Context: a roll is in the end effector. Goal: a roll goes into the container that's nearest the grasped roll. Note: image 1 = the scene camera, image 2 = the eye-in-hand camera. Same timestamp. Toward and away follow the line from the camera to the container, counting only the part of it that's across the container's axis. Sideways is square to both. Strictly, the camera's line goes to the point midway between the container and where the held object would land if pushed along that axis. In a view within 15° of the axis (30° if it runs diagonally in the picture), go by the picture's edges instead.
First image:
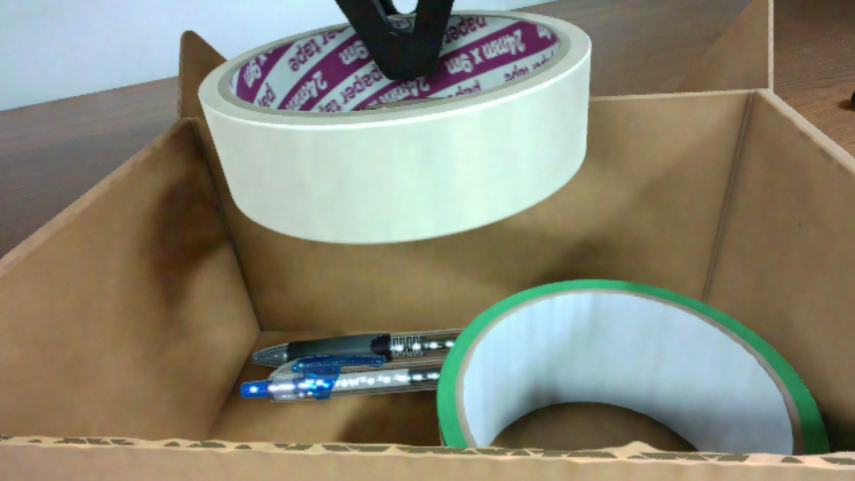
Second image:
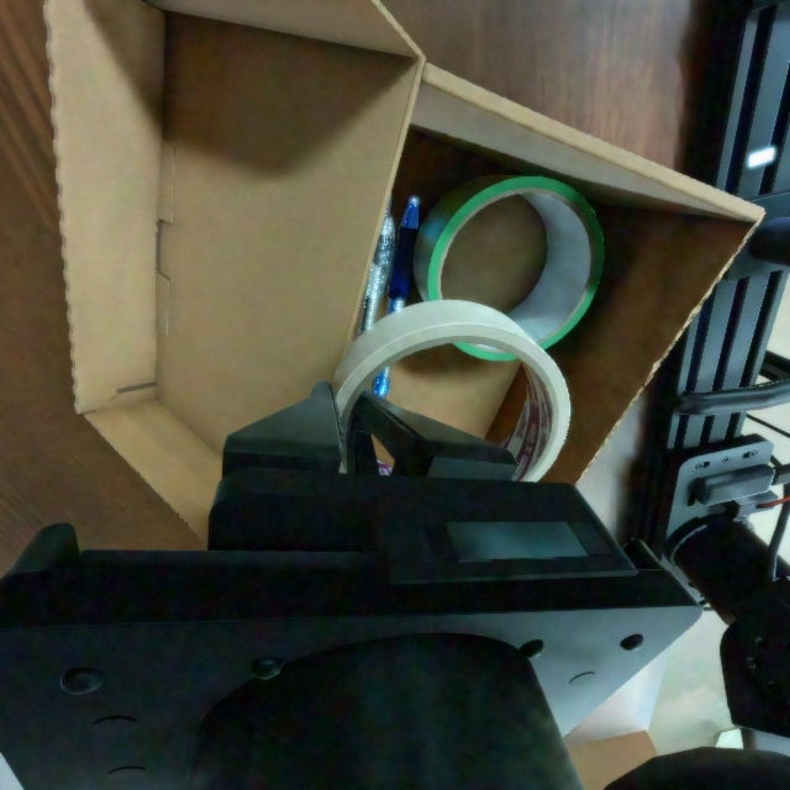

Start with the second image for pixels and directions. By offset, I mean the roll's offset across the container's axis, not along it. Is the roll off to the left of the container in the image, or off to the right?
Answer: It's off to the left.

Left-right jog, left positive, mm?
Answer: -23.0 mm
